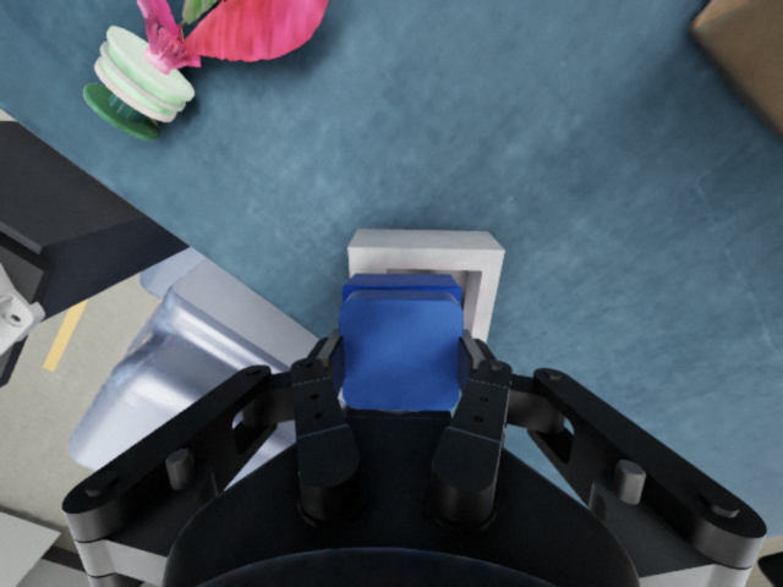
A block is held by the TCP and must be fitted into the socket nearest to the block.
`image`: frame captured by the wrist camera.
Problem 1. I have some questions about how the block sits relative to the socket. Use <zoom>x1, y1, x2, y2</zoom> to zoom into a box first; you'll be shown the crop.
<zoom>280, 160, 580, 460</zoom>
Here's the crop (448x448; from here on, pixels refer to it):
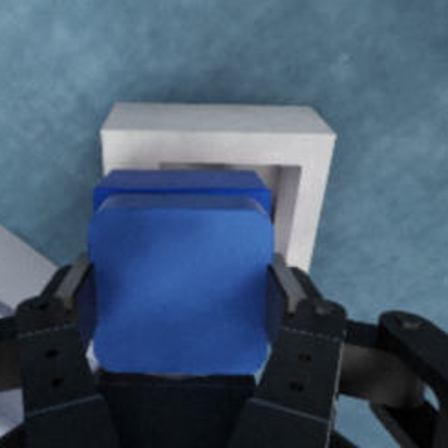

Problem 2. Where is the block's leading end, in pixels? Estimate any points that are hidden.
(182, 238)

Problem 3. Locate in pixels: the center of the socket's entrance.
(222, 226)

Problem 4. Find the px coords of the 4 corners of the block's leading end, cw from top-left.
(110, 168), (256, 170), (249, 304), (114, 300)

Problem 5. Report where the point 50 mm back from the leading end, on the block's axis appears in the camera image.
(180, 286)

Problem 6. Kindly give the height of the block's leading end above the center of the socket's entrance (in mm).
11.6 mm

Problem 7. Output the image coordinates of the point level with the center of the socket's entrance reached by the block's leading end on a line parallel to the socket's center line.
(182, 225)

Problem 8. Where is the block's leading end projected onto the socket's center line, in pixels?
(224, 239)

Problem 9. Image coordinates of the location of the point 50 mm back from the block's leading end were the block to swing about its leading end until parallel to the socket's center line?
(181, 315)

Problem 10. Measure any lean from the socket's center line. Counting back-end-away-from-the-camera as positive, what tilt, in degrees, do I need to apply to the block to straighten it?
14 degrees

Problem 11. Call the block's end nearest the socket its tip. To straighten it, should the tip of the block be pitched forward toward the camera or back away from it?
The tip should be pitched forward toward the camera.

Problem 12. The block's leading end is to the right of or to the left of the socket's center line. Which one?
Left

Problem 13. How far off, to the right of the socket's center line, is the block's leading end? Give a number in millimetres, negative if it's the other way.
-19.6

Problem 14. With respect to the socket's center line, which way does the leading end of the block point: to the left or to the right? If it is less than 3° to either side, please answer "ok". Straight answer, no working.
ok
